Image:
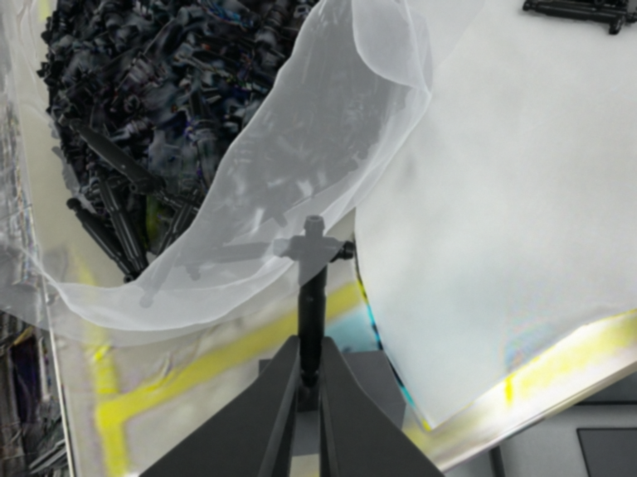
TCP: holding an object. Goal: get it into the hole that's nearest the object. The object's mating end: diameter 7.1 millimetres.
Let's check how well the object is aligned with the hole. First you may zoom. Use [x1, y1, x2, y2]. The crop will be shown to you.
[250, 320, 380, 450]
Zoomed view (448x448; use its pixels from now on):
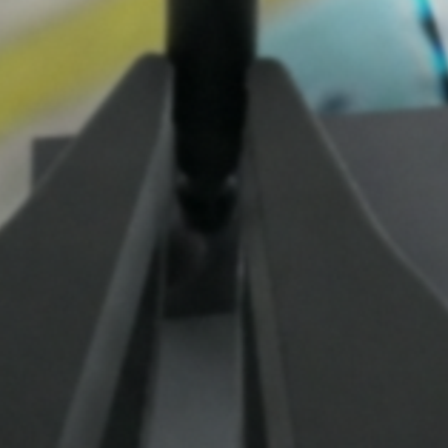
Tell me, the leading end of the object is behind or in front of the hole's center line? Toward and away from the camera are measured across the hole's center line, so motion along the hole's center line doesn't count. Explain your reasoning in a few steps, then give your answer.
Leading end at [206, 219], hole at [156, 247]
Gap along the axis ≈ 1.7 mm
Pushed straight in, it lands at [205, 232]
Its miss has a component of 14.9 px away from the viewer
Scale that way ≈ 8.51 px/mm
Offset = 14.9 / 8.51 = 1.8 mm
Answer: behind
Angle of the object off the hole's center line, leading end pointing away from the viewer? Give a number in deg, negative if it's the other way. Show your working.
Leading end at [206, 219]
20 mm back along its center line: [211, 52]
If it were straight, that would be at [208, 51]
The difference has a component of 0.8 px toward the viewer
At about 7.58 px/mm, that's 0.8 / 7.58 = 0.1 mm
Its back end leans asin(0.1 / 20) = 0° that way
Answer: 0
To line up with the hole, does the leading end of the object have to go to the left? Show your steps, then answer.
Leading end at [206, 219], hole at [156, 247]
Gap along the axis ≈ 1.7 mm
Pushed straight in, it lands at [205, 232]
Its miss has a component of 49.8 px to the right
Scale that way ≈ 10.58 px/mm
Offset = 49.8 / 10.58 = 4.7 mm
Answer: yes
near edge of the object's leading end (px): [206, 243]
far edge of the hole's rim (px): [157, 209]
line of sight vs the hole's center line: 42°
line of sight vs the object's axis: 43°
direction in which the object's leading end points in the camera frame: [-0.03, 0.91, 0.42]
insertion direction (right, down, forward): [-0.02, 0.91, 0.42]
